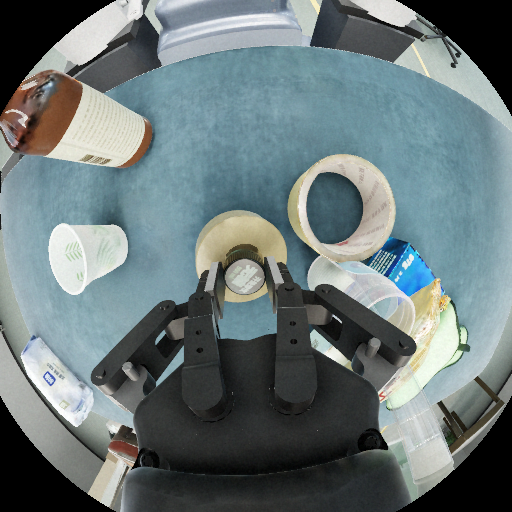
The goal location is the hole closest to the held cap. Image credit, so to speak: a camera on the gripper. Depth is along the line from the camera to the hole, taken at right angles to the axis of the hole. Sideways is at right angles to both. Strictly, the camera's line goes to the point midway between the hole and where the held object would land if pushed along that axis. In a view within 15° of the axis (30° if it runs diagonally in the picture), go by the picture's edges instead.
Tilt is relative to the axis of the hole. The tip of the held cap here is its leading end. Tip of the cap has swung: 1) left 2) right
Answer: 2

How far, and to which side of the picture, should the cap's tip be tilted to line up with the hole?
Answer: 12° to the left

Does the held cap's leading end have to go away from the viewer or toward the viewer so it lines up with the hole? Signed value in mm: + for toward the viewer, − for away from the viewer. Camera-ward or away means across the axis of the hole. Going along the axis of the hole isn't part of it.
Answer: -1.1
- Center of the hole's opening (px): [243, 262]
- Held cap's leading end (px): [243, 267]
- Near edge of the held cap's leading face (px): [234, 250]
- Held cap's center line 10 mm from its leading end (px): [244, 273]
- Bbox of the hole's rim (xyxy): [223, 243, 262, 280]
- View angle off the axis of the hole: 27 deg
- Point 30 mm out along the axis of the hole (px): [254, 280]
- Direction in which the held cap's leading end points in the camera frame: [-0.08, -0.41, 0.91]
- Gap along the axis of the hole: 8.8 mm
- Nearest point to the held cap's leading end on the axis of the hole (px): [246, 267]
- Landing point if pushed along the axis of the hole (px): [241, 262]
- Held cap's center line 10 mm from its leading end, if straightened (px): [247, 273]
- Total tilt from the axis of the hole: 12 deg
